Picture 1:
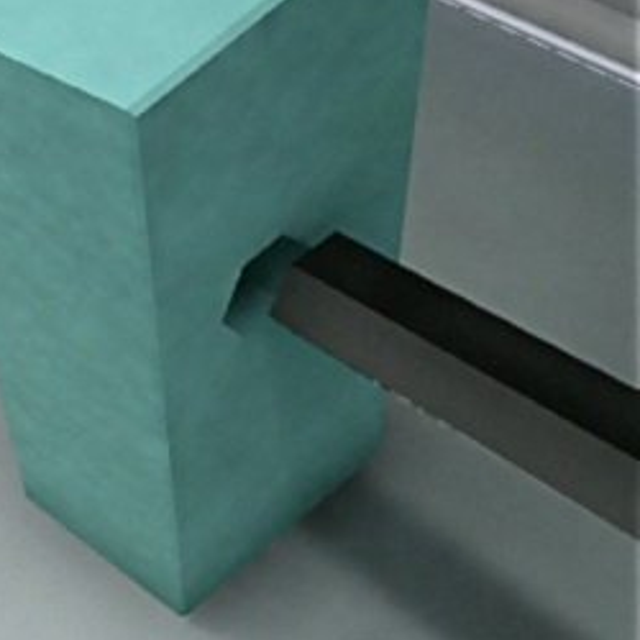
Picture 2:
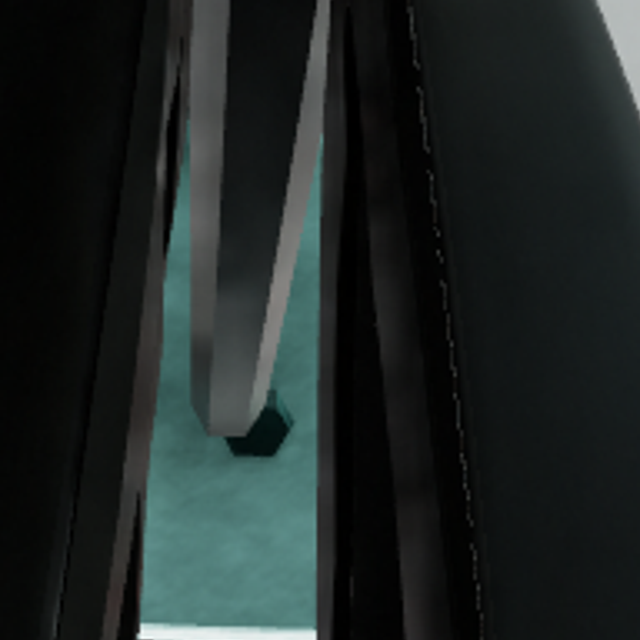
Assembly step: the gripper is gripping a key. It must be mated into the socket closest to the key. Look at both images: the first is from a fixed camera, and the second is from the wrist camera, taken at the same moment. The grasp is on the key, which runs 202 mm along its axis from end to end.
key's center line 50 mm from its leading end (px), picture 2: (236, 313)
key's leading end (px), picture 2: (227, 405)
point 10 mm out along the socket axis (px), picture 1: (379, 343)
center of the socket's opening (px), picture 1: (266, 284)

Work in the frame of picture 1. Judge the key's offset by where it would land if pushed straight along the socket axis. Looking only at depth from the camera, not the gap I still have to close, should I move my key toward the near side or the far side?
Toward the near side.

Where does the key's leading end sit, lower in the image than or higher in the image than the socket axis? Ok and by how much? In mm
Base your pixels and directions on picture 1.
higher, 1.7 mm

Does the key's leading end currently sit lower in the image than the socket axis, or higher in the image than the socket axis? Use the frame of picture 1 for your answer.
higher
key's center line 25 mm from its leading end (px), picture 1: (619, 456)
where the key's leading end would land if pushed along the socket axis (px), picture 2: (228, 407)
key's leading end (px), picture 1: (312, 282)

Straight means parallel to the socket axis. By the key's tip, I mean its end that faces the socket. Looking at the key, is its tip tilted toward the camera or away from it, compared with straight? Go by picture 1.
away

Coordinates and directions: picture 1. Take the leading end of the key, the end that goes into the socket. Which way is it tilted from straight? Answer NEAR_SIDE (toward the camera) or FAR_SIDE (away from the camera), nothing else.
FAR_SIDE
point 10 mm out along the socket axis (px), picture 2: (252, 406)

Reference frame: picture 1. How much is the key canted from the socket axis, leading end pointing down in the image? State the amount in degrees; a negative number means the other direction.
-2

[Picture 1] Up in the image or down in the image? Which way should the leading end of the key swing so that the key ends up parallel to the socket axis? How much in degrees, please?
down, 2°
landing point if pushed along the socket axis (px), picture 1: (297, 274)
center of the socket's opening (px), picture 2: (255, 422)
